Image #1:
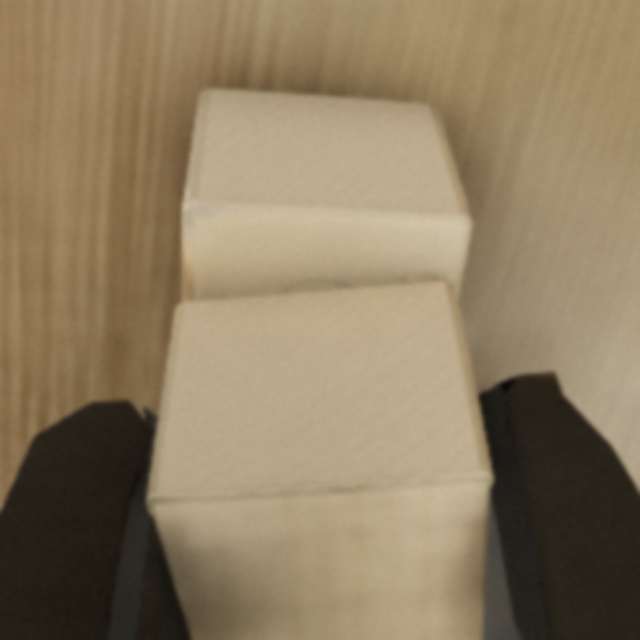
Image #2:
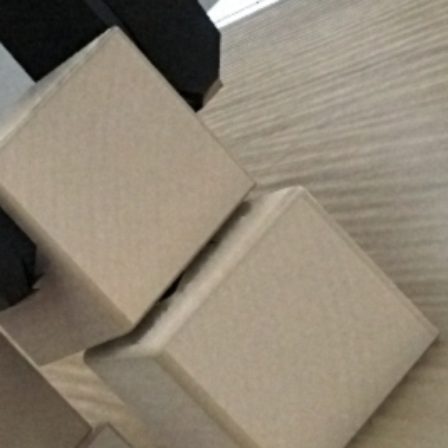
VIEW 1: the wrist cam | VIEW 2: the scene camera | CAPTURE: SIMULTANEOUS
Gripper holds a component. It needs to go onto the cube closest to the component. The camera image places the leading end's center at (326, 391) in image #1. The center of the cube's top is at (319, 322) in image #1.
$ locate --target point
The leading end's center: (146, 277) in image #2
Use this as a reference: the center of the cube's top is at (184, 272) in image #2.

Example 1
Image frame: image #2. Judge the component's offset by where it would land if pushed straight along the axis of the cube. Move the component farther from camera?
No
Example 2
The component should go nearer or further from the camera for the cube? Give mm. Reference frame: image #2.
Nearer, 8.1 mm.
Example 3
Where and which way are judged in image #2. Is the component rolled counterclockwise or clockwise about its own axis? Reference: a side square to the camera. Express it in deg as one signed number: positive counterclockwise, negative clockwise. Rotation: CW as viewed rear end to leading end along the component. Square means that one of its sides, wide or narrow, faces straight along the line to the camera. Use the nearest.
28
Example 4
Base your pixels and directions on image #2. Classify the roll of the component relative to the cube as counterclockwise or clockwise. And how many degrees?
10° counterclockwise
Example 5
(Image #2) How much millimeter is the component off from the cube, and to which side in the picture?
4.3 mm to the left
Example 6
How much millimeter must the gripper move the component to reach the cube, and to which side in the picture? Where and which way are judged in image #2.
4.3 mm to the right
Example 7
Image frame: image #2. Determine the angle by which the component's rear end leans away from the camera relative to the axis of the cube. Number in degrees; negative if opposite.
0
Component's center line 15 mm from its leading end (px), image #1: (330, 484)
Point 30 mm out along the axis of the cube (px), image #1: (330, 523)
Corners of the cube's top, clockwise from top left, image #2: (214, 205), (301, 179), (148, 350), (75, 357)
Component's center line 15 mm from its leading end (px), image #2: (75, 202)
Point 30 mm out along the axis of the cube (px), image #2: (33, 115)
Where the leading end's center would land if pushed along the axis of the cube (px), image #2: (153, 285)
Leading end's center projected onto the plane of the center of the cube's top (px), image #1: (326, 383)
